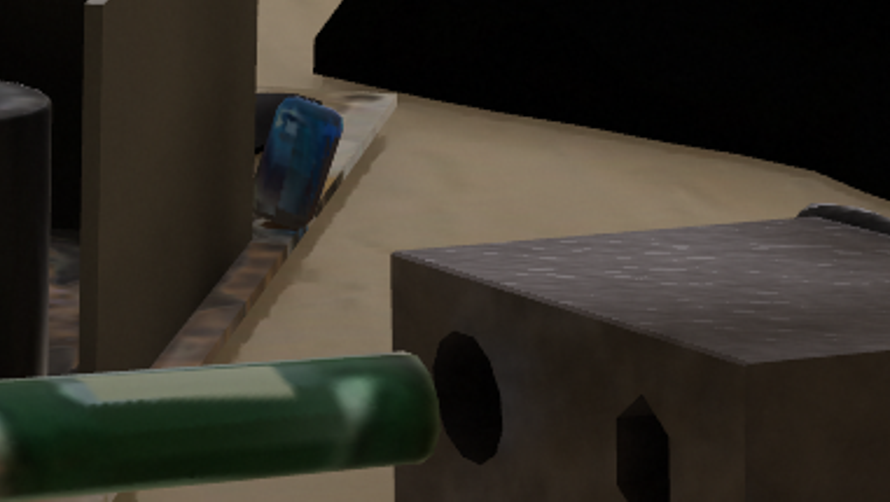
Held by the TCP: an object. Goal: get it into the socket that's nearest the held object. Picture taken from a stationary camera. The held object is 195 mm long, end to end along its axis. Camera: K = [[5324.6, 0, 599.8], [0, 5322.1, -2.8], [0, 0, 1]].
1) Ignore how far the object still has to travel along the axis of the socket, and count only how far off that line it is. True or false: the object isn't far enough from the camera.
True
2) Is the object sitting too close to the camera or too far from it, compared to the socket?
Too close
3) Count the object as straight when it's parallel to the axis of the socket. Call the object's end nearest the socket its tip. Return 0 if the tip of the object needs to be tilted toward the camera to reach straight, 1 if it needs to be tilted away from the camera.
0
